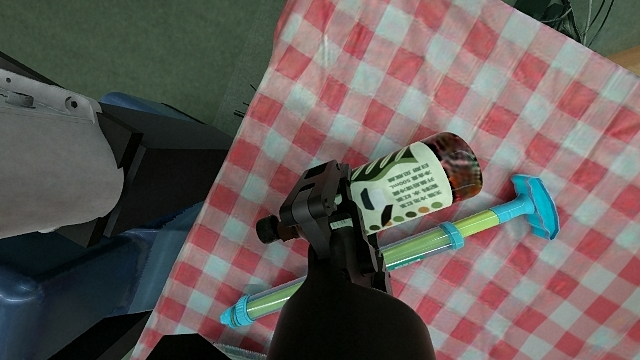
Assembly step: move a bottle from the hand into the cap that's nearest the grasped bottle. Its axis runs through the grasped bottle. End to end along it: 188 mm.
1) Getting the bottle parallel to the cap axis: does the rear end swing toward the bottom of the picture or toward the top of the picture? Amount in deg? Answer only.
1° up
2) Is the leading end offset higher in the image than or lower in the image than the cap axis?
Lower
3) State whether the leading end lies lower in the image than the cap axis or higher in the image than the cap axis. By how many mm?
8 mm lower
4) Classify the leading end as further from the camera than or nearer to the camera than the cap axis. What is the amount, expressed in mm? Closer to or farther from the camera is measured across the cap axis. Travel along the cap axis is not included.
Can't tell exactly from this view: somewhere between 0 mm and 12 mm further. I'd look again from closer, or from another side.
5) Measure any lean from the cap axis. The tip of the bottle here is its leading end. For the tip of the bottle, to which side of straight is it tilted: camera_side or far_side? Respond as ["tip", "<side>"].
["tip", "far_side"]
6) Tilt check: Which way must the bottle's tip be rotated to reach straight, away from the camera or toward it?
The tip must be rotated 4° toward the camera.
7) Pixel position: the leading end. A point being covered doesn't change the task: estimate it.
[282, 231]
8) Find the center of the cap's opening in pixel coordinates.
[276, 226]
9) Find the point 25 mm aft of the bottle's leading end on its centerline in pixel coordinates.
[302, 223]
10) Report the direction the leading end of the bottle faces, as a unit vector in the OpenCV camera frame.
[-0.90, 0.39, 0.18]
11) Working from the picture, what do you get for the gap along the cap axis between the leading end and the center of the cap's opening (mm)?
3
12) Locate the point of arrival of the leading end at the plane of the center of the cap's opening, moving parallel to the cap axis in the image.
[279, 233]
